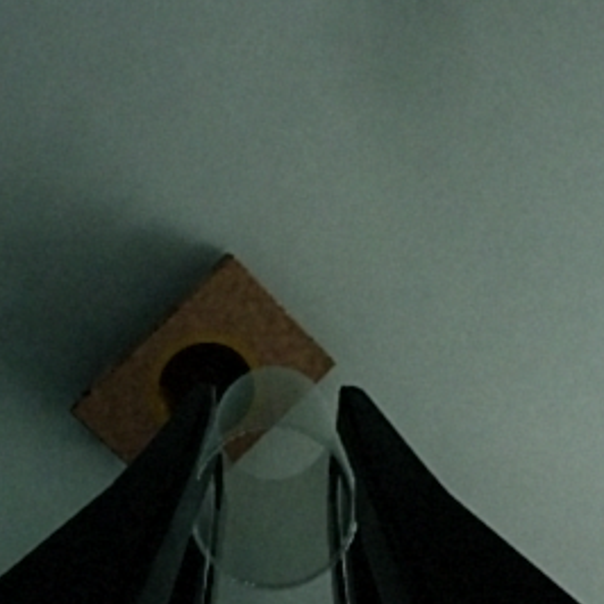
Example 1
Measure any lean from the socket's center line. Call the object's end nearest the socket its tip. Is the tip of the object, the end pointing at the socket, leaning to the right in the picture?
Yes
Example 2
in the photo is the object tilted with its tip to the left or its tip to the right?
right
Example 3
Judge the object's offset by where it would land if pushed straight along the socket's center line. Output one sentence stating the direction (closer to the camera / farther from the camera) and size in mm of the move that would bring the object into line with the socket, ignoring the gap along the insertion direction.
Move it 3.3 mm closer to the camera.
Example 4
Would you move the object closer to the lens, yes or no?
Yes
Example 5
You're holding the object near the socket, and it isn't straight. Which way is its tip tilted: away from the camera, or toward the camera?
away
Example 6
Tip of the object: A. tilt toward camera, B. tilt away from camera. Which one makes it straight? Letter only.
A
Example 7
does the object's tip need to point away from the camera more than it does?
no
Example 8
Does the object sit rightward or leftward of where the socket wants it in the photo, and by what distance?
Rightward, 12.7 mm
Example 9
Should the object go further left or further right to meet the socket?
left
